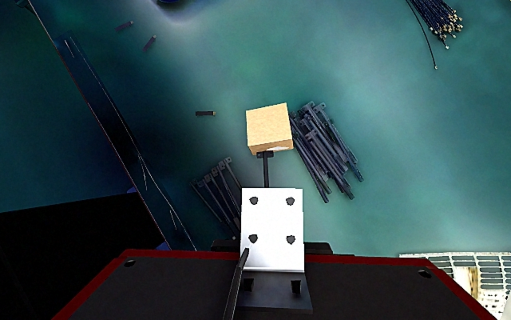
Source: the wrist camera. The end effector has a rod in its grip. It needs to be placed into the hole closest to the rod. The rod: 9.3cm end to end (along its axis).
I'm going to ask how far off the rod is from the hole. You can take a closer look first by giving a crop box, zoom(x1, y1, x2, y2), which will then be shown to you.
zoom(210, 120, 310, 220)
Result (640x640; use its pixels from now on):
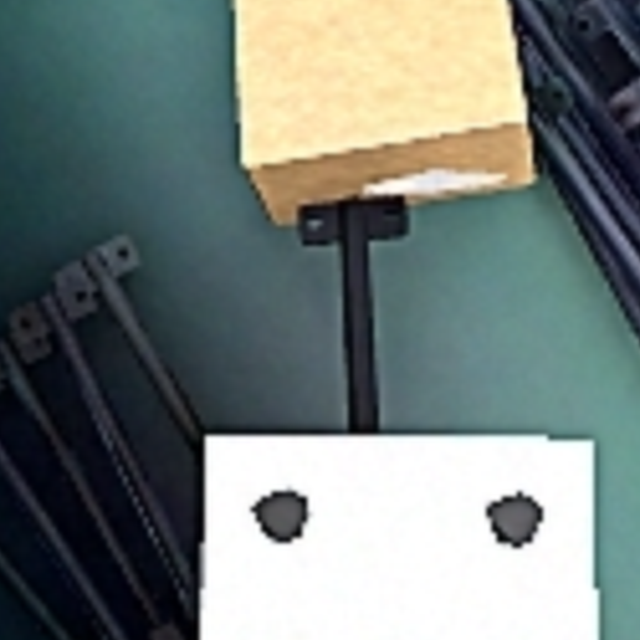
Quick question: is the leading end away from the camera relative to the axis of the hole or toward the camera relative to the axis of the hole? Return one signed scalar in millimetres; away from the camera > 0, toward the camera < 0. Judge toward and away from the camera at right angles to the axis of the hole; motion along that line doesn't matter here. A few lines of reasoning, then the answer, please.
Leading end at (351, 200), hole at (434, 181)
Gap along the axis ≈ 1.2 mm
Pushed straight in, it lands at (351, 194)
Its miss has a component of 3.3 px away from the camera
Scale that way ≈ 3.02 px/mm
Offset = 3.3 / 3.02 = 1.1 mm
=> +1.1
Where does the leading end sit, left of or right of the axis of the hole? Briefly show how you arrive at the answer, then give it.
Leading end at (351, 200), hole at (434, 181)
Gap along the axis ≈ 1.2 mm
Pushed straight in, it lands at (351, 194)
Its miss has a component of 83.9 px left
Scale that way ≈ 6.02 px/mm
Offset = 83.9 / 6.02 = 13.9 mm
=> Left
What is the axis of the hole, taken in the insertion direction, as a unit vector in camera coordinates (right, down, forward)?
[-0.06, -0.88, 0.46]
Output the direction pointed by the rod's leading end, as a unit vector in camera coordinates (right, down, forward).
[-0.02, -0.88, 0.48]
